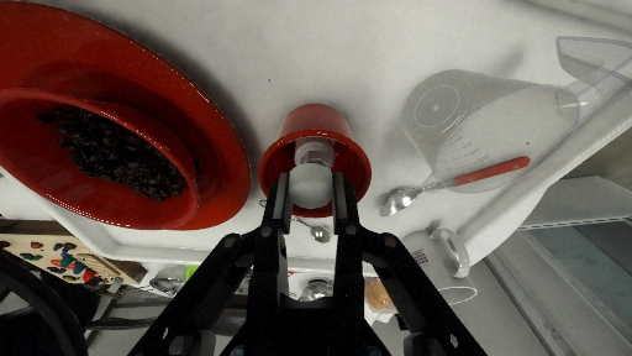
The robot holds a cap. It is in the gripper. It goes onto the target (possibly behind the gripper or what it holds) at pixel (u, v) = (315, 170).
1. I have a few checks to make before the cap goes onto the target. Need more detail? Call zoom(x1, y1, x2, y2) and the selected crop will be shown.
zoom(230, 110, 360, 240)
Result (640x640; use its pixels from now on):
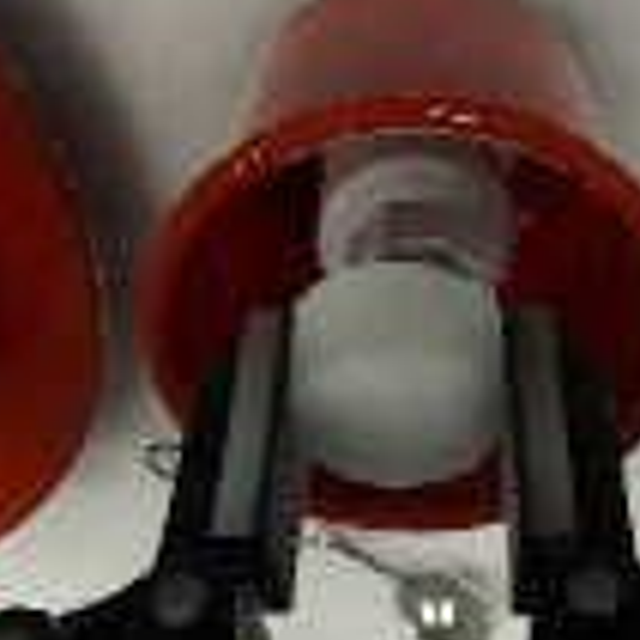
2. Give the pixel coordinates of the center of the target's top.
x=418, y=300
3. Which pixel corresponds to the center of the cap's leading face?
x=398, y=340
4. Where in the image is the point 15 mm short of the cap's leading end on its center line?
x=395, y=427
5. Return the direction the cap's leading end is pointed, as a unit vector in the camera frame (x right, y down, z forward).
[0.01, -0.77, 0.64]
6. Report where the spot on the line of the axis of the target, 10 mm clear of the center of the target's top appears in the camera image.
x=419, y=337
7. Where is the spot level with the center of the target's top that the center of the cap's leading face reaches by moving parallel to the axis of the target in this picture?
x=400, y=248
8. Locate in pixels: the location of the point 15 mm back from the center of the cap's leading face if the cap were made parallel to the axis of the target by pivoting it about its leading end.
x=397, y=413
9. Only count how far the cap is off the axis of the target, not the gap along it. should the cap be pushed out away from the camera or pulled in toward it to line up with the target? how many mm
pushed out away from the camera, 11 mm
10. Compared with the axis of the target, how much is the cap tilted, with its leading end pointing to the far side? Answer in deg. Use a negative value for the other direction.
-11
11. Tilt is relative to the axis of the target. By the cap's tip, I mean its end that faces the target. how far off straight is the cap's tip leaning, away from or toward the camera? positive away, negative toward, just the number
-11°
